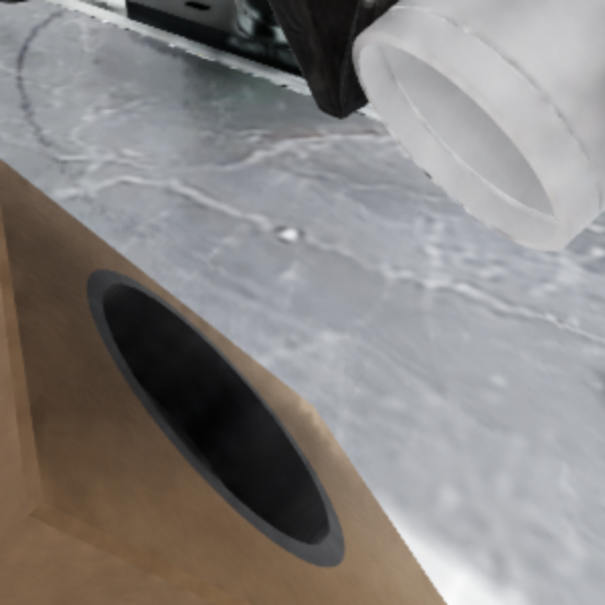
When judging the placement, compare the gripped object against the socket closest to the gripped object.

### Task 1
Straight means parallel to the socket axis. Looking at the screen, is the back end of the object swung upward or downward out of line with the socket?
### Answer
downward
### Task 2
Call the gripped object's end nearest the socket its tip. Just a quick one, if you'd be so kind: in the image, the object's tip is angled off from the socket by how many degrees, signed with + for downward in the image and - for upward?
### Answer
-3°
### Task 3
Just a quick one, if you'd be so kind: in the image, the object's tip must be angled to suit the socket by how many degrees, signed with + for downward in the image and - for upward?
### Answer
+3°
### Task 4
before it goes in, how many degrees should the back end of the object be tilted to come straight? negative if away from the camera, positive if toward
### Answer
+5°
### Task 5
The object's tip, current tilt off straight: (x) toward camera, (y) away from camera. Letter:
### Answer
x
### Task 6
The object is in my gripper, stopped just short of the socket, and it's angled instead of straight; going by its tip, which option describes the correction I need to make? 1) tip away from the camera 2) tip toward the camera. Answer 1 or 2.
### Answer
1
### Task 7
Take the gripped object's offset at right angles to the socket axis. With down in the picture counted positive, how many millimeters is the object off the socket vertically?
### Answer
-1.9 mm
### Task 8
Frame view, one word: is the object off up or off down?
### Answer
up
